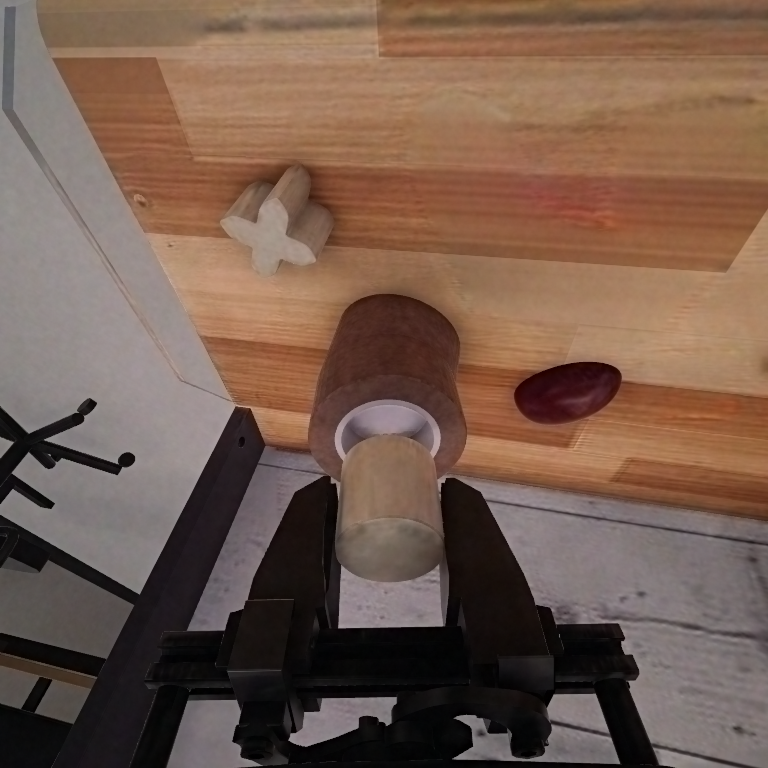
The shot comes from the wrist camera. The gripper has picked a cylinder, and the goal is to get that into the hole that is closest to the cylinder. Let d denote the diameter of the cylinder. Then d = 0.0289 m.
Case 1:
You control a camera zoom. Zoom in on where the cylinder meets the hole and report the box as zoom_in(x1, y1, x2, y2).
zoom_in(200, 270, 560, 630)
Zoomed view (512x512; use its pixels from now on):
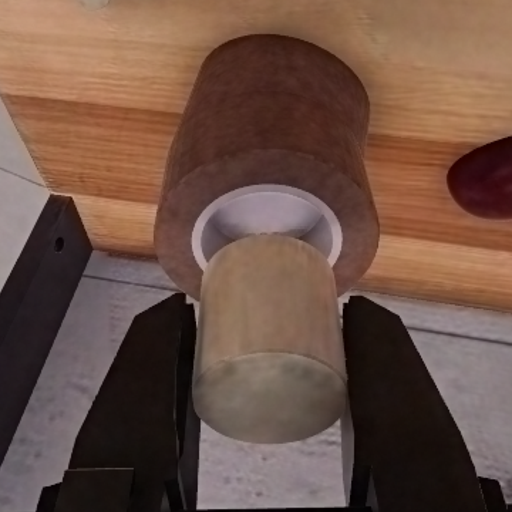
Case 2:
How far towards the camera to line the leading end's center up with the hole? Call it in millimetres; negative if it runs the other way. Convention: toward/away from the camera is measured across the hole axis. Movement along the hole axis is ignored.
-11
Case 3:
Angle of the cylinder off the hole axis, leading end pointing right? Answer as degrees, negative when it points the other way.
+0.8
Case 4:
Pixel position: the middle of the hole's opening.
[266, 243]
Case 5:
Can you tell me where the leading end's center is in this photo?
[268, 281]
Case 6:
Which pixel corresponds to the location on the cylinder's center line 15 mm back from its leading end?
[269, 336]
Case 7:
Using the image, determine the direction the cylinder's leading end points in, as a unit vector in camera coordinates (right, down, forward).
[-0.01, -0.58, 0.82]
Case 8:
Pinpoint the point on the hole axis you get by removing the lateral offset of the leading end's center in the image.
[269, 315]
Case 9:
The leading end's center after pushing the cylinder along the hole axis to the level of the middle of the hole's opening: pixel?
[265, 211]
